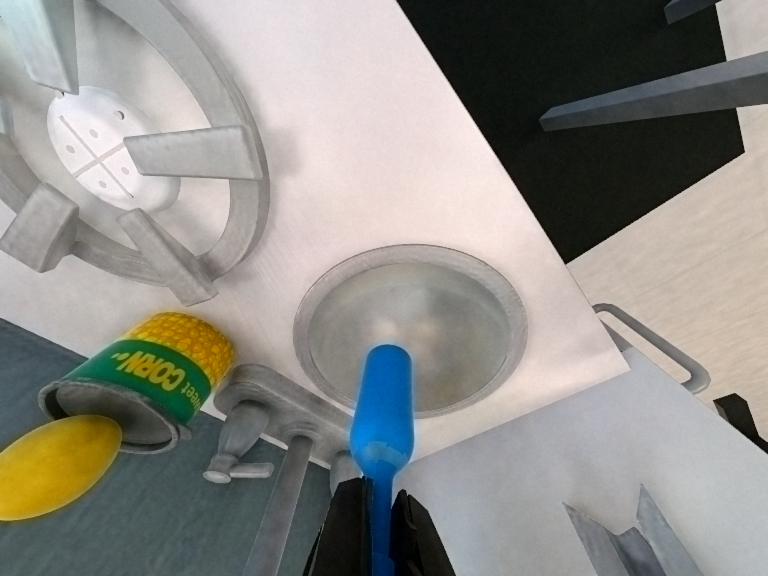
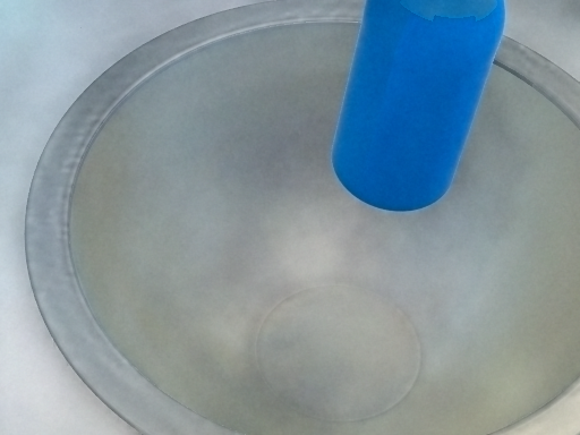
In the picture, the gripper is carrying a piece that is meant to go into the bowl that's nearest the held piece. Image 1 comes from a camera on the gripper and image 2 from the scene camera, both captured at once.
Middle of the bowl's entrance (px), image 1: [407, 354]
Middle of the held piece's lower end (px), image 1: [389, 360]
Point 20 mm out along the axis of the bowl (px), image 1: [409, 377]
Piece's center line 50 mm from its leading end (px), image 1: [382, 431]
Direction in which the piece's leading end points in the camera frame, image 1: [0.08, -0.44, 0.89]
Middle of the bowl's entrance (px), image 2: [351, 210]
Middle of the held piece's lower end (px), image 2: [390, 168]
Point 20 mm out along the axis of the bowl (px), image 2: [357, 157]
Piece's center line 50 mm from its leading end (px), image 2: [432, 24]
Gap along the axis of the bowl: 6.7 mm
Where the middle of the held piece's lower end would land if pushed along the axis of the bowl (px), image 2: [388, 185]
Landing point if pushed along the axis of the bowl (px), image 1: [389, 353]
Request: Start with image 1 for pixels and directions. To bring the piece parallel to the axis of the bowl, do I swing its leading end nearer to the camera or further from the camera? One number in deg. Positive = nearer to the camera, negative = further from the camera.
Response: 4
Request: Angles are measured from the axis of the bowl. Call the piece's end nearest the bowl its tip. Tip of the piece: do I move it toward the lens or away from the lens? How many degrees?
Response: Toward the lens, 4°
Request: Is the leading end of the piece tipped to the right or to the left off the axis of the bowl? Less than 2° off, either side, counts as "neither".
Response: Right
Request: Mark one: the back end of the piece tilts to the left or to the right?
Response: left
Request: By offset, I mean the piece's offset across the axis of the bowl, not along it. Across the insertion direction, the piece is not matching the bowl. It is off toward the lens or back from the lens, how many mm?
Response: Toward the lens, 1.2 mm.
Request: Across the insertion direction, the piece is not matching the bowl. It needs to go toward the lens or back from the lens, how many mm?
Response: Back from the lens, 1.2 mm.
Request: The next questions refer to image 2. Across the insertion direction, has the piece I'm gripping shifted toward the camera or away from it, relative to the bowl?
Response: It has shifted away from the camera.
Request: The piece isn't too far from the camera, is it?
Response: Yes, it is.
